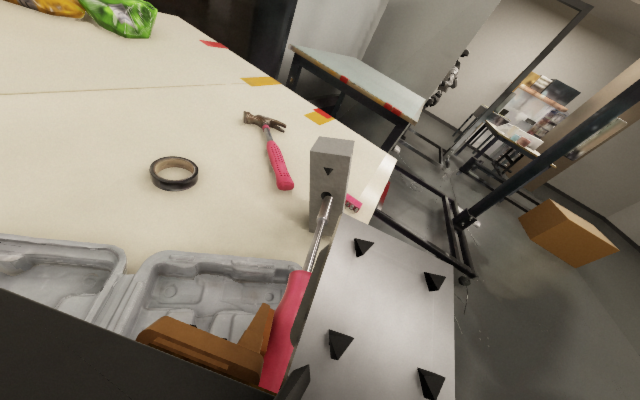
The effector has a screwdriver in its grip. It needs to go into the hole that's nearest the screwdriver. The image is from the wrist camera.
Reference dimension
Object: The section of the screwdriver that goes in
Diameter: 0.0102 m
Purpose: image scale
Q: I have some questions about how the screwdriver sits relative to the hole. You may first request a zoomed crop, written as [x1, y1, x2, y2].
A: [270, 150, 370, 250]
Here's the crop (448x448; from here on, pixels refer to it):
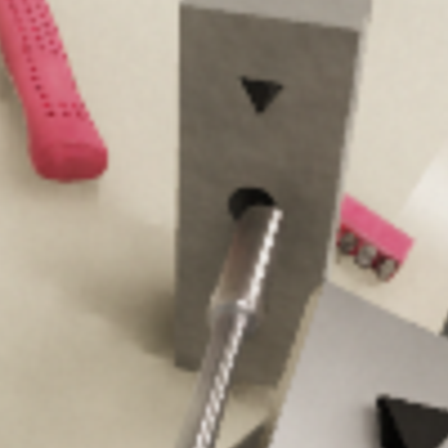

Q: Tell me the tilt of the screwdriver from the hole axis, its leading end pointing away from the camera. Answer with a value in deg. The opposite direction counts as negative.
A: 3

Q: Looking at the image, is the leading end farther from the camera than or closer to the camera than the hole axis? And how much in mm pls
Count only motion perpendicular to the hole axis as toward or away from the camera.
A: Closer, 3.5 mm

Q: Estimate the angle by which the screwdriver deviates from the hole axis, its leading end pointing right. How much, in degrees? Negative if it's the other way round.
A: 0

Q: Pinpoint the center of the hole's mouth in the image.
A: (252, 207)

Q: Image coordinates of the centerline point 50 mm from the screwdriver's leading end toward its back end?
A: (213, 386)

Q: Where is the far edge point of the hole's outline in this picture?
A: (246, 226)

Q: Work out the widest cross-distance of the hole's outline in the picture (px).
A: 50 px

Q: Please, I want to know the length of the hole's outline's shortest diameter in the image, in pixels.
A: 40 px

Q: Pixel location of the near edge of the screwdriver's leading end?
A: (269, 205)

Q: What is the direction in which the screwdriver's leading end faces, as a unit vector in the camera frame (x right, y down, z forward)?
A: [0.21, -0.56, 0.81]

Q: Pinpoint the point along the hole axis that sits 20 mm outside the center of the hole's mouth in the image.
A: (233, 263)

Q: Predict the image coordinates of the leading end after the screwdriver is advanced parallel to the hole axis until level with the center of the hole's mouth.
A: (270, 200)

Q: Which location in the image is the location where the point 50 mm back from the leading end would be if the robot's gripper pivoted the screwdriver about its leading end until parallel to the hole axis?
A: (208, 395)
